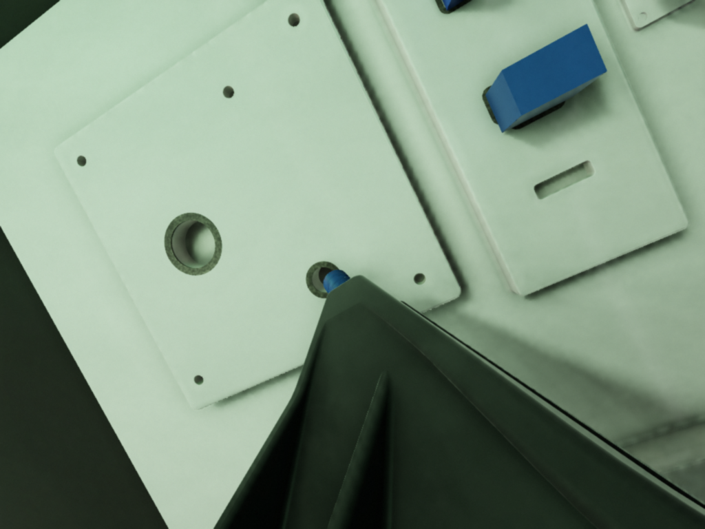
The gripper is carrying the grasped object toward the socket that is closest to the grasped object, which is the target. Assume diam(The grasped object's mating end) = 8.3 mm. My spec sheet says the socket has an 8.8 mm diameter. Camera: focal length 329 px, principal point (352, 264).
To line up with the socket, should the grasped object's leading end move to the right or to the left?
left

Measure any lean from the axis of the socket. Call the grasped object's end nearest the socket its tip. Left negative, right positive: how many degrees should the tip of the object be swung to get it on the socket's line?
28.3°

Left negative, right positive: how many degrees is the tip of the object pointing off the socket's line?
-28.3°

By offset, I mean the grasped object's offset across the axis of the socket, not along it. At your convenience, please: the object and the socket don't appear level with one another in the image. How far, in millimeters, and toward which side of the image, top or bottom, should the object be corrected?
Toward the bottom, 1.2 mm

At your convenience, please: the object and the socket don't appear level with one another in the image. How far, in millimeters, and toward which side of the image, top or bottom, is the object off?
Toward the top, 1.2 mm

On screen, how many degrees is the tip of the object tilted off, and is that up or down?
10.9°, up

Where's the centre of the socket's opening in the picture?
(324, 280)

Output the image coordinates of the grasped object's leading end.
(335, 281)

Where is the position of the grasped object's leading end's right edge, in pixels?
(347, 279)

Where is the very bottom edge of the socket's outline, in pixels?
(324, 292)

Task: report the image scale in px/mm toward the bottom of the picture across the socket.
2.9

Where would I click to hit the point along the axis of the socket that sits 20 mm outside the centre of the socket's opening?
(307, 292)

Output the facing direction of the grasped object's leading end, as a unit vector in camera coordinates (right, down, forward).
[-0.34, -0.31, 0.89]

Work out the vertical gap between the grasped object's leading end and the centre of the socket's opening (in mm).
7.7 mm

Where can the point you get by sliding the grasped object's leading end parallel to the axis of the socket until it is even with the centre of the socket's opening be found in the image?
(339, 277)
